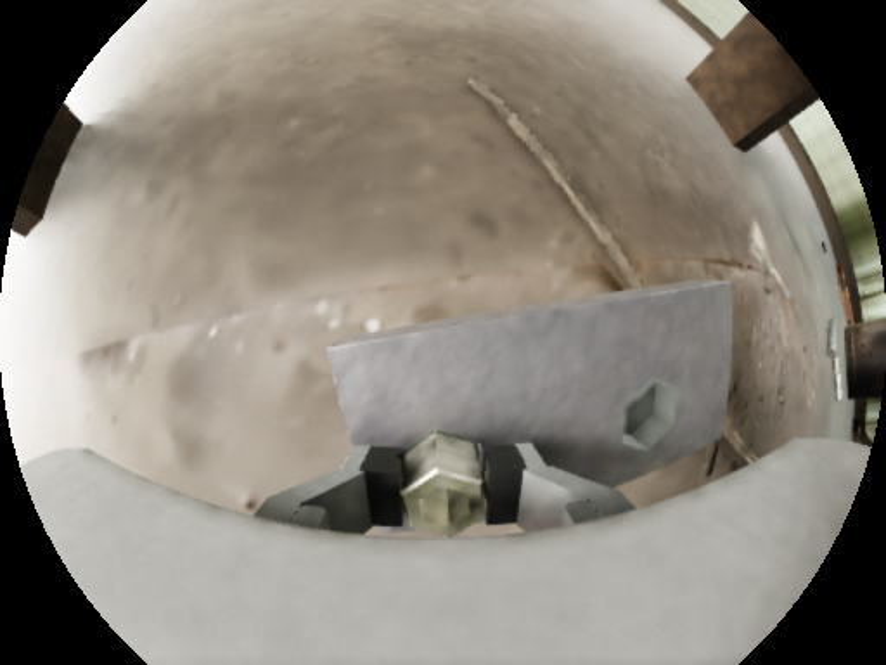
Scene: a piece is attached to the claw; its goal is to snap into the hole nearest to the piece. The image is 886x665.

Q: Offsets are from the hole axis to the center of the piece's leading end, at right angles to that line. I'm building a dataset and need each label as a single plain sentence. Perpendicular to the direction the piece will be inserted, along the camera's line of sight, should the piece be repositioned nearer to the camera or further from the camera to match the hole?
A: It should be repositioned further from the camera.
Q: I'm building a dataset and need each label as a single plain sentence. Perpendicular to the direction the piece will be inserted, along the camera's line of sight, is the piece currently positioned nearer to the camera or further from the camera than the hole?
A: It is positioned nearer to the camera.
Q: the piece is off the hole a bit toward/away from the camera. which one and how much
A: toward, 1.9 mm
